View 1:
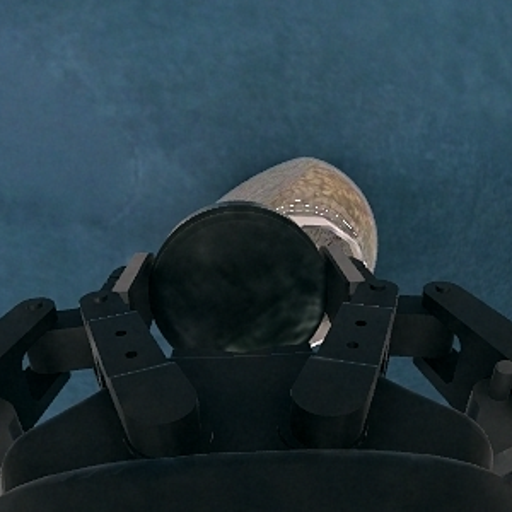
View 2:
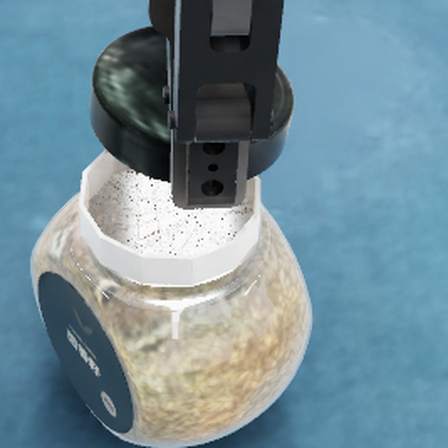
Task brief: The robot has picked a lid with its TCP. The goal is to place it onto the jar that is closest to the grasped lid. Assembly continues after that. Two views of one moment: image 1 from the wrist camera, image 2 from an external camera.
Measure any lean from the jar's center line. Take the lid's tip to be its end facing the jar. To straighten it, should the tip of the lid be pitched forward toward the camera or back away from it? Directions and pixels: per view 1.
The tip should be pitched forward toward the camera.
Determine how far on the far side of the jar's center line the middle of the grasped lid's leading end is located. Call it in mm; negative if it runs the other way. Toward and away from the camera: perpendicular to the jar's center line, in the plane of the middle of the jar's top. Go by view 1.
-14.2
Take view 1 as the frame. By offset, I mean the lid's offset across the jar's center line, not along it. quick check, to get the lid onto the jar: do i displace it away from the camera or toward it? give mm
away from the camera, 14.2 mm
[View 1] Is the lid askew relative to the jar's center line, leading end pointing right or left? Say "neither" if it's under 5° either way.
neither
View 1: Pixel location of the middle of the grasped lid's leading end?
(238, 283)
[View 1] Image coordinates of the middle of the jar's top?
(303, 290)
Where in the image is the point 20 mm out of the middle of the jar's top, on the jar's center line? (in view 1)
(314, 314)
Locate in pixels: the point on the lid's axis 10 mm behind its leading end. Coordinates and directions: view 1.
(238, 292)
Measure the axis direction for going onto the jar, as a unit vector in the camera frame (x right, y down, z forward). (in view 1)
[-0.04, -0.18, 0.98]
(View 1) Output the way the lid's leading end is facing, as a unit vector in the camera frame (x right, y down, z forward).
[-0.01, -0.08, 1.00]
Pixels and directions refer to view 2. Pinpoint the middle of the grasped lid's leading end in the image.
(189, 120)
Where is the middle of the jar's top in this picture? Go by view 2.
(170, 192)
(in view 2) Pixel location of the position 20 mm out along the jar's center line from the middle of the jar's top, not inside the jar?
(171, 144)
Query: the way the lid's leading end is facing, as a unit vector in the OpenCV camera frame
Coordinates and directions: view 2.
[-0.21, 0.69, 0.70]
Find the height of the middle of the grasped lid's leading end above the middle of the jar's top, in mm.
5.8
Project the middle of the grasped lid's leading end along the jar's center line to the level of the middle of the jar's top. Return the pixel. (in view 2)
(189, 133)
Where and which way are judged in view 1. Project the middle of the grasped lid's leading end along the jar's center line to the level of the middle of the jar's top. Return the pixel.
(237, 277)
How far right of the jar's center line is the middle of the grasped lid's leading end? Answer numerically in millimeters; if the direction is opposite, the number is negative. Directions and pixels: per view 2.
5.4
